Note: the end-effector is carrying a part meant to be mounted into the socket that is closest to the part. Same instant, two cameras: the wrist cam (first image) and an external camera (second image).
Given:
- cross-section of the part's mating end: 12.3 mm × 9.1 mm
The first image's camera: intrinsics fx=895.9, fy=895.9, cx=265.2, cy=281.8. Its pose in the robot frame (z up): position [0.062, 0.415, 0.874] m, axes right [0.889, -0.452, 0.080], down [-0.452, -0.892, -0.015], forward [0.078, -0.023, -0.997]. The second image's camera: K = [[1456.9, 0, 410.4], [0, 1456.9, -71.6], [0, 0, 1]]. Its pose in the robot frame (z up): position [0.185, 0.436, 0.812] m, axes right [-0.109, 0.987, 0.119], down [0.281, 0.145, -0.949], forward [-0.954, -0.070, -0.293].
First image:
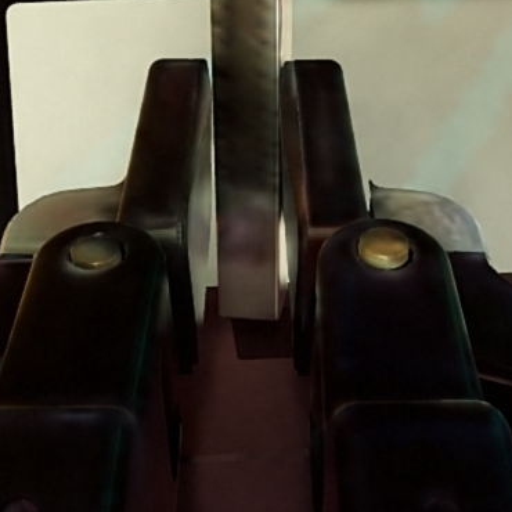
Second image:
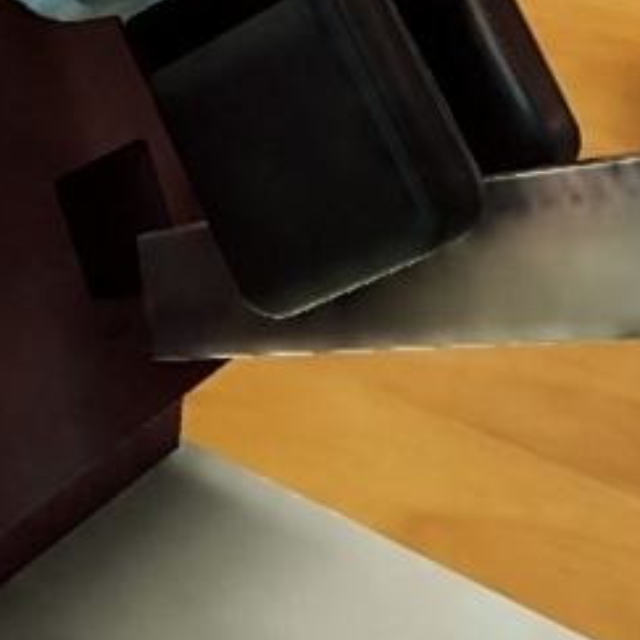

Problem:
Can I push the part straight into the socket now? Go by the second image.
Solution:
Not yet. Turn the part 13.9 deg counterclockwise, as seen from its back end. Move the part 0.0052 m up in the image and 0.0043 m closer to the camera. Then guide it straight in.
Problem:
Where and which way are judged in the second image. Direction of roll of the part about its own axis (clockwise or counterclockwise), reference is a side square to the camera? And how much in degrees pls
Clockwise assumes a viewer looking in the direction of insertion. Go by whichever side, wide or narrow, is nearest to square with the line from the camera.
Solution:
6.6 deg counterclockwise
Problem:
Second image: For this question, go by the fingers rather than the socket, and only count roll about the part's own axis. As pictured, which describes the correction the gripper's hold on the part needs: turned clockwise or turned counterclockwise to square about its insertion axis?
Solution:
It needs to be turned counterclockwise.
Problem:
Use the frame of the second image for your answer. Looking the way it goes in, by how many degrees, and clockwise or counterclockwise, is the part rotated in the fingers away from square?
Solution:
It's rotated 7.8° clockwise away from square.
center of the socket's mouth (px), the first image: (274, 331)
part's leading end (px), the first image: (254, 304)
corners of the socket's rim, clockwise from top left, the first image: (229, 309), (307, 305), (324, 356), (237, 360)
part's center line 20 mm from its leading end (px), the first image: (253, 179)
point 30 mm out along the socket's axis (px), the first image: (276, 132)
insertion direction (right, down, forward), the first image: [0.00, 0.90, 0.44]
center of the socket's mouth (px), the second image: (126, 236)
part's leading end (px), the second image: (175, 289)
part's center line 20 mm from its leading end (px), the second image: (347, 272)
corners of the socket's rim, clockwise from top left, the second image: (52, 180), (144, 134), (194, 287), (106, 345)
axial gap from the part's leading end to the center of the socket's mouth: 0.0014 m
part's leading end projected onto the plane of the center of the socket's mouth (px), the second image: (164, 290)
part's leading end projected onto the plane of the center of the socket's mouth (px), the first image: (254, 312)
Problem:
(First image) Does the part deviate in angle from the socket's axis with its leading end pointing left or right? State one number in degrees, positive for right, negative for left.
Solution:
0.0
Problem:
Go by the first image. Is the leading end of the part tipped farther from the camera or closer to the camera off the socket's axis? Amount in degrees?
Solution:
0.1 deg closer
